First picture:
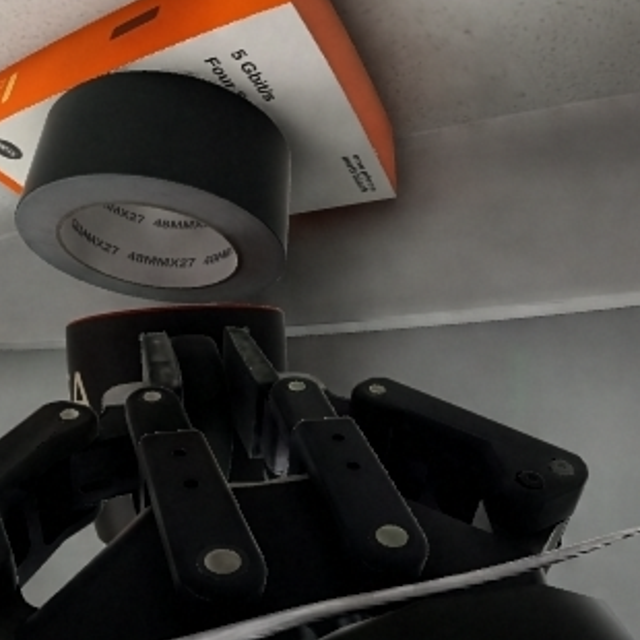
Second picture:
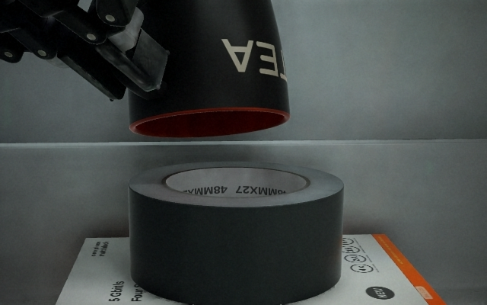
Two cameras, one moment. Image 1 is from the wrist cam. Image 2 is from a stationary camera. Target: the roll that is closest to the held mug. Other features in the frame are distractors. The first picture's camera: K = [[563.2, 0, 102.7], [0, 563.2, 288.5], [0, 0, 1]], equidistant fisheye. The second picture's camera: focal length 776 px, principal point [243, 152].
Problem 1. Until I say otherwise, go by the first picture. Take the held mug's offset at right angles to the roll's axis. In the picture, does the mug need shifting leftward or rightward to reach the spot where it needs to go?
It needs shifting leftward.

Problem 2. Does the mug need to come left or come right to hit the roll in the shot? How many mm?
Left, 16 mm

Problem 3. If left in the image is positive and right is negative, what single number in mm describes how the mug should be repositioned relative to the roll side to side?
+16 mm

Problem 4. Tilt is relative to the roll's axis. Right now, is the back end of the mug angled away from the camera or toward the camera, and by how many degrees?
Away from the camera, 11 degrees

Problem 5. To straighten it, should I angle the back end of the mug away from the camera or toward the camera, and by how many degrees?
Toward the camera, 11 degrees

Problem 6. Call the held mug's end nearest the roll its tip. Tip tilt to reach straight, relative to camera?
11° away from the camera.

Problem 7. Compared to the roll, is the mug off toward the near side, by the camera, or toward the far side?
Toward the near side, 2 mm.

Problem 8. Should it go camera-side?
No.

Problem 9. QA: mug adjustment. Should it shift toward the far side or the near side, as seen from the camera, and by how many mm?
Far side, 2 mm

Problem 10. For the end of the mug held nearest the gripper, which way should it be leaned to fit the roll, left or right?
left
